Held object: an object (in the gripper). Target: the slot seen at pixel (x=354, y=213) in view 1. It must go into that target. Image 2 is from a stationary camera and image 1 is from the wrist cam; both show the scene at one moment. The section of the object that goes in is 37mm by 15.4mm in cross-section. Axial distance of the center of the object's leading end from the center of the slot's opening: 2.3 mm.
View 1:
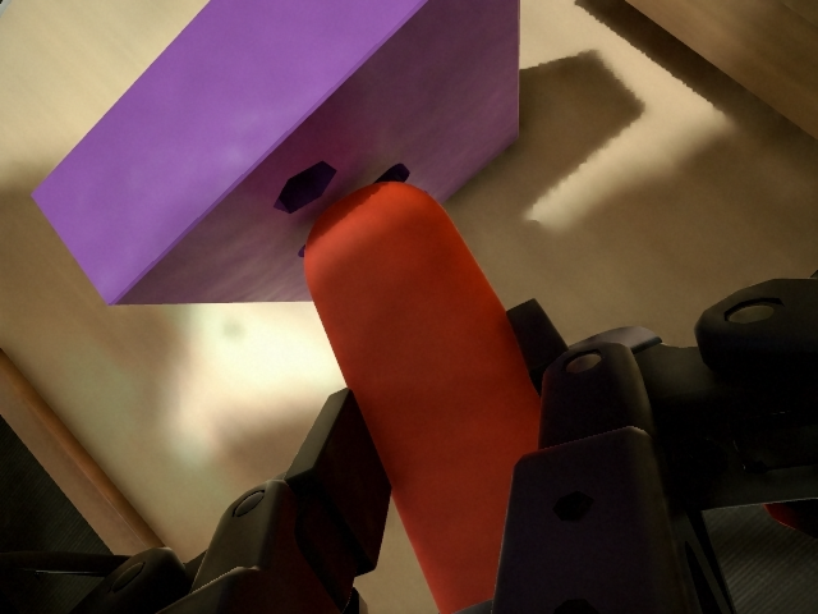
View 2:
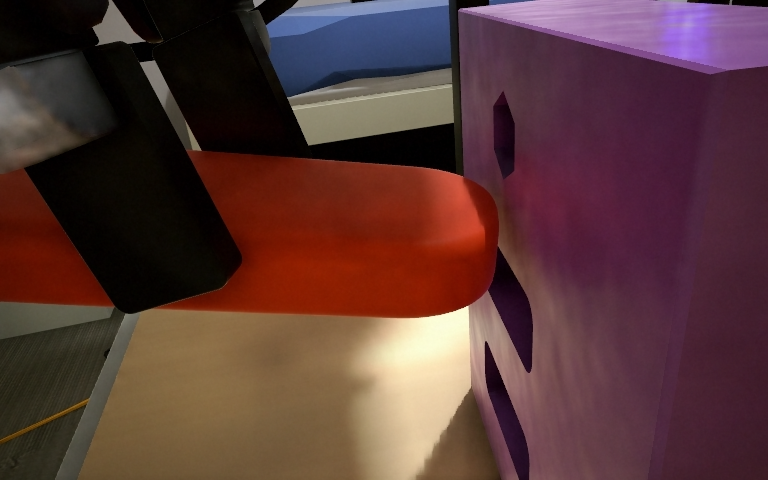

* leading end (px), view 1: (353, 201)
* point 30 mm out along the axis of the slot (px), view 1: (421, 297)
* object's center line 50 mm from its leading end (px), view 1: (444, 383)
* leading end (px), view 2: (496, 239)
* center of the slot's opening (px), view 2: (503, 290)
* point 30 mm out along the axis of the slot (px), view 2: (359, 307)
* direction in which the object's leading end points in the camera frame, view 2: [0.99, 0.06, -0.10]
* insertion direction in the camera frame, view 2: [0.99, -0.12, 0.02]
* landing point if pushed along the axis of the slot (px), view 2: (508, 238)
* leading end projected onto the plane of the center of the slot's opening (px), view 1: (348, 194)
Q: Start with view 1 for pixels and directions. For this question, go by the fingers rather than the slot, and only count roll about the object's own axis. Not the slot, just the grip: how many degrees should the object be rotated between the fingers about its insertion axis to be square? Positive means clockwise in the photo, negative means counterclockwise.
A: -2.5°
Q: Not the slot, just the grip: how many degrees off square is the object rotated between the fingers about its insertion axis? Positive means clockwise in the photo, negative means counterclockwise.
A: 2.5°
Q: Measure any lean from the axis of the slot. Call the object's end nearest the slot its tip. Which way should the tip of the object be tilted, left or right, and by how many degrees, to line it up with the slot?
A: Left, 11.4 degrees
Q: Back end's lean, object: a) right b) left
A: b
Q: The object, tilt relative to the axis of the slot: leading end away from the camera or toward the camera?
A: away
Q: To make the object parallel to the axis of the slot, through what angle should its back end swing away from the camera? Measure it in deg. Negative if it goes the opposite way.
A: 4.4
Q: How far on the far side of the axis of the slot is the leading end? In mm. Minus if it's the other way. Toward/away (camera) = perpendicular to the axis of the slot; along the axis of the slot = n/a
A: -14.2
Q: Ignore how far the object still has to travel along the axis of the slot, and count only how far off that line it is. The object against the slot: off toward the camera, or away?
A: toward the camera
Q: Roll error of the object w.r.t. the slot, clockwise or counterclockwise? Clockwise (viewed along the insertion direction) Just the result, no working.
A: clockwise
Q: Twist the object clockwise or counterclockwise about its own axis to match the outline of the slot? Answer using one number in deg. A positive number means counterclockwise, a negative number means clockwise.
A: 4.1
